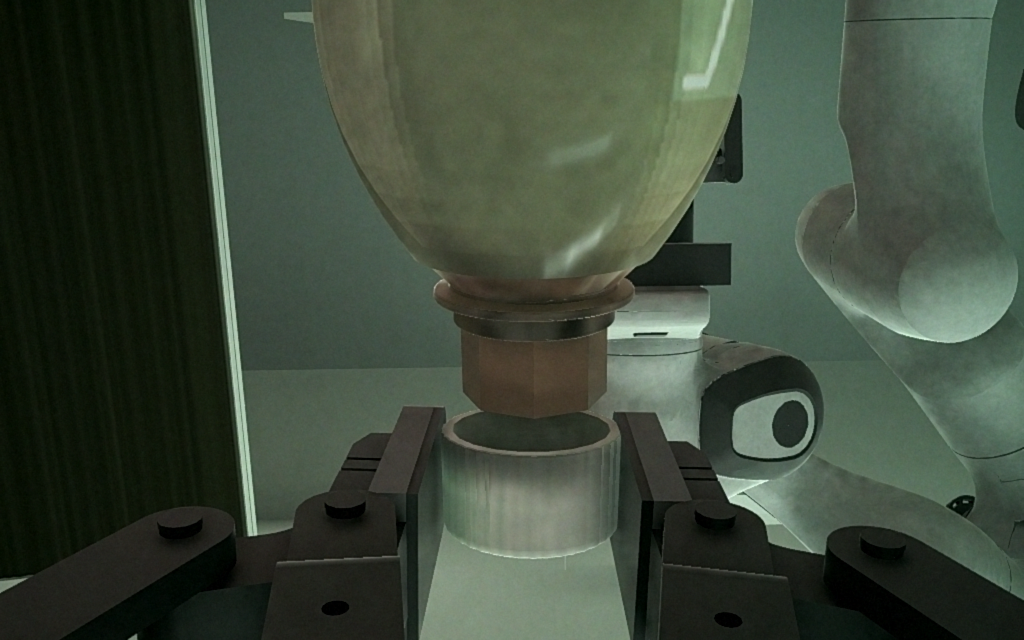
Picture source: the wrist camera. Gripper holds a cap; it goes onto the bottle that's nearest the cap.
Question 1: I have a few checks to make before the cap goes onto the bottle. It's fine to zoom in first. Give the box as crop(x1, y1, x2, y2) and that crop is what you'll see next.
crop(420, 310, 740, 630)
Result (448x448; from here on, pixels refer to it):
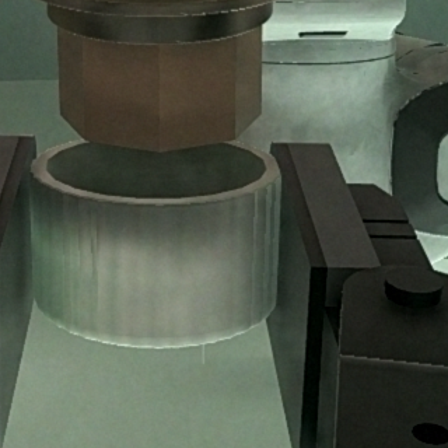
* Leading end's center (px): (155, 164)
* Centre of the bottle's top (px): (160, 114)
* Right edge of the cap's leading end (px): (283, 165)
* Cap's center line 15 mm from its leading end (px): (155, 290)
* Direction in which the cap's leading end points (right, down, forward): [0.00, -0.99, -0.17]
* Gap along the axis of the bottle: 4 mm
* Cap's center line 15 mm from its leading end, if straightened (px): (156, 284)
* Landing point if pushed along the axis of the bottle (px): (155, 135)

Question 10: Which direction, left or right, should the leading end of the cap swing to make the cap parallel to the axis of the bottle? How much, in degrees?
Left, 0.6°

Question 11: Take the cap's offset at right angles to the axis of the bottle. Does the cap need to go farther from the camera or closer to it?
Farther from the camera, by 7 mm.

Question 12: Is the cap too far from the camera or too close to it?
Too close to the camera, by 7 mm.

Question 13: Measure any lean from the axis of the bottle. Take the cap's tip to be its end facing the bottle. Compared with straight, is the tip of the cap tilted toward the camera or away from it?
The tip is tilted 6.1° away from the camera.

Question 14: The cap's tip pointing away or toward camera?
away
